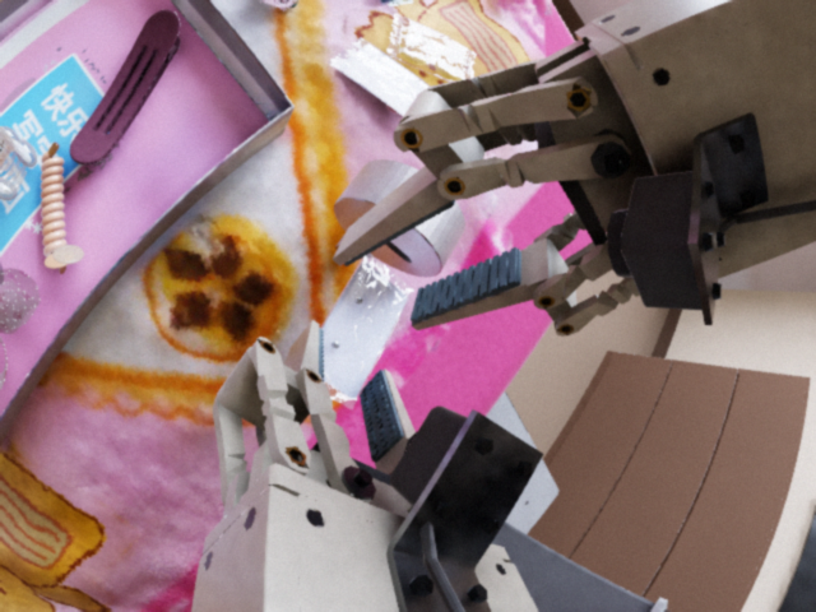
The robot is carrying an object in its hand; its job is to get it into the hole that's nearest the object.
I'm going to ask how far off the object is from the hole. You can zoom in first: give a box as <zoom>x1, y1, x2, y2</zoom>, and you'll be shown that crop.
<zoom>220, 210, 520, 510</zoom>
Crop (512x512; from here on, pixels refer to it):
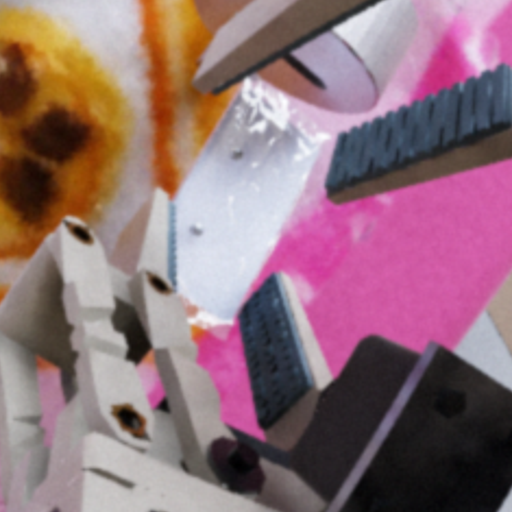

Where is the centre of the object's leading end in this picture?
(292, 102)

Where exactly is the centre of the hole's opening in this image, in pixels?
(281, 52)

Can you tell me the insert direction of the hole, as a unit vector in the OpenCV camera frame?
[0.50, -0.83, 0.25]

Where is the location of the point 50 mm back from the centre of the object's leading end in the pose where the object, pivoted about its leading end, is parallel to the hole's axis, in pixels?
(213, 228)

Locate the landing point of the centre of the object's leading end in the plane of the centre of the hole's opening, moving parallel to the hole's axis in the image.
(301, 89)

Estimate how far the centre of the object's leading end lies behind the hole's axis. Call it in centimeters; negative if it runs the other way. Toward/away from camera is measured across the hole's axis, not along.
1.91

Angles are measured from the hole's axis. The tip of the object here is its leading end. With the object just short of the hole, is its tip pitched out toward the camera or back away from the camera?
Back away from the camera

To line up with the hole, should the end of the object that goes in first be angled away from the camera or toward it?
toward

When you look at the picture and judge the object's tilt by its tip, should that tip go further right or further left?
The tip should go further right.

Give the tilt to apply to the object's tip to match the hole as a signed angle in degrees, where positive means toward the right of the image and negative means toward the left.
+2°
